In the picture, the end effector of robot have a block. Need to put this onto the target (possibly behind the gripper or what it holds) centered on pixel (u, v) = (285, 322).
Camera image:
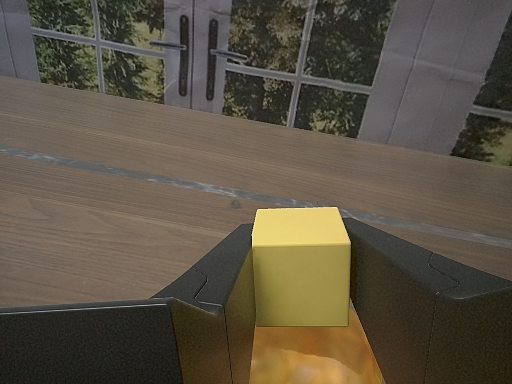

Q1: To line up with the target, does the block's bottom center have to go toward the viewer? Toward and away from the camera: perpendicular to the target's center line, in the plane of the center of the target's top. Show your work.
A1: Bottom at [300, 300], target at [285, 322]
Gap along the axis ≈ 6.9 mm
Pushed straight on, it lands at [295, 317]
Its miss has a component of 7.7 px away from the viewer
Scale that way ≈ 2.51 px/mm
Offset = 7.7 / 2.51 = 3.1 mm
=> Yes

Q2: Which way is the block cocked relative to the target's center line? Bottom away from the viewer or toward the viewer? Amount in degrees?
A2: 7° toward

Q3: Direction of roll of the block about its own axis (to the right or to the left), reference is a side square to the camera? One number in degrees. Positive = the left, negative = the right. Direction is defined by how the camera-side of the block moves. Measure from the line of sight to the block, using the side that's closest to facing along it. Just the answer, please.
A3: -1

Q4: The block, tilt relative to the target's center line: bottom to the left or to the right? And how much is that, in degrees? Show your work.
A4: Bottom at [300, 300]
20 mm back along its center line: [298, 238]
If it were straight, that would be at [314, 245]
The difference has a component of 17.2 px to the left
At about 3.72 px/mm, that's 17.2 / 3.72 = 4.6 mm
Its top leans asin(4.6 / 20) = 13° that way, so its bottom points to the right
=> 13° right

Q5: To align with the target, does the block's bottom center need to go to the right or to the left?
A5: Left

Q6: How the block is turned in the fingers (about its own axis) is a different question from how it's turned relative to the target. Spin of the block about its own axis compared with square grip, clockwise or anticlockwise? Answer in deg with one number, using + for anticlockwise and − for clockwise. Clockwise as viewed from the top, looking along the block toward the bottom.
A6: -5

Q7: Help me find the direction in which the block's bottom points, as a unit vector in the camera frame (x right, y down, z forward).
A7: [0.06, 0.95, 0.31]

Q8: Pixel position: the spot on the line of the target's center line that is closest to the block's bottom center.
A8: [290, 305]
